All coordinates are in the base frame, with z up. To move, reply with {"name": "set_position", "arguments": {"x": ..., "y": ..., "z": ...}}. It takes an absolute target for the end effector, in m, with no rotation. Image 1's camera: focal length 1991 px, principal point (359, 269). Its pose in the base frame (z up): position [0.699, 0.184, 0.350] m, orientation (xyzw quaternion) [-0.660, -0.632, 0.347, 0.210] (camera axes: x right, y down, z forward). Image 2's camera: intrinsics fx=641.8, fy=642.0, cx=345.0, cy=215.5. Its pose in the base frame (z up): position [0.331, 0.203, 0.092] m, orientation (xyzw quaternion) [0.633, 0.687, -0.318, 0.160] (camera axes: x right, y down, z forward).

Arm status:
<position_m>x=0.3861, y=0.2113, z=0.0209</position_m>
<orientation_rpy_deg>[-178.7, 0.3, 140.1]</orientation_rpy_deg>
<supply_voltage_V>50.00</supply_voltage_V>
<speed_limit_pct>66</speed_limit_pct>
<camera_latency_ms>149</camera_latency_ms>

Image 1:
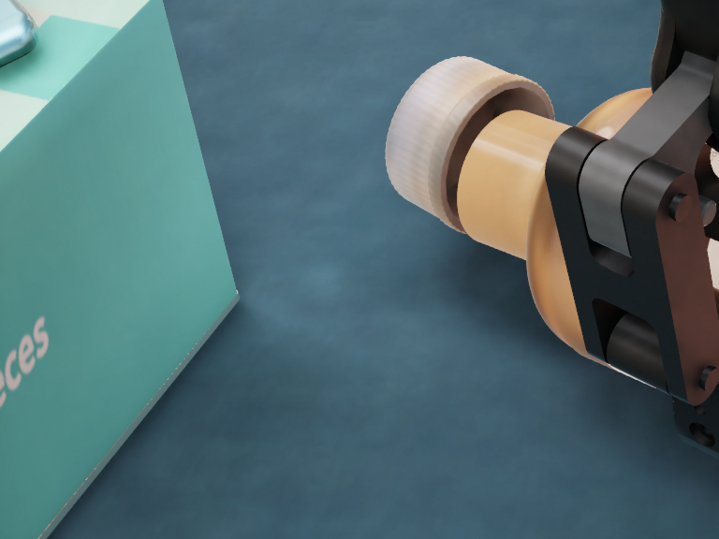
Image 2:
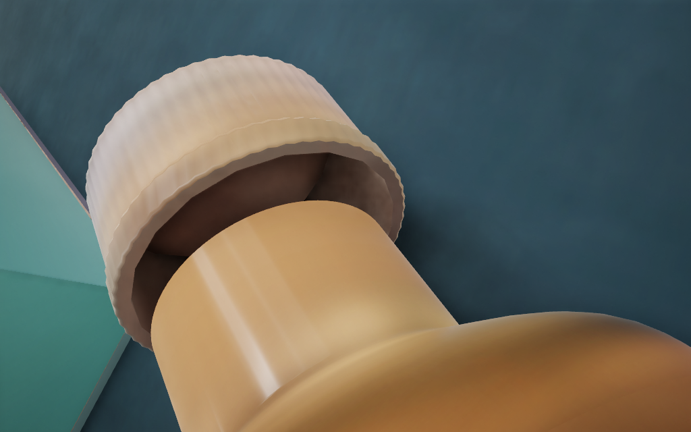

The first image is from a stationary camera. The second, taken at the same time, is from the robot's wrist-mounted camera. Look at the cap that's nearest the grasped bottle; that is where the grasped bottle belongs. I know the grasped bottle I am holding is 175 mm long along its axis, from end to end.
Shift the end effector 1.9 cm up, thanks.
{"name": "set_position", "arguments": {"x": 0.3861, "y": 0.2113, "z": 0.0399}}
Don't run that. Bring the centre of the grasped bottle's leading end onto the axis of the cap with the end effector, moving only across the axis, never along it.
{"name": "set_position", "arguments": {"x": 0.3838, "y": 0.2135, "z": 0.0227}}
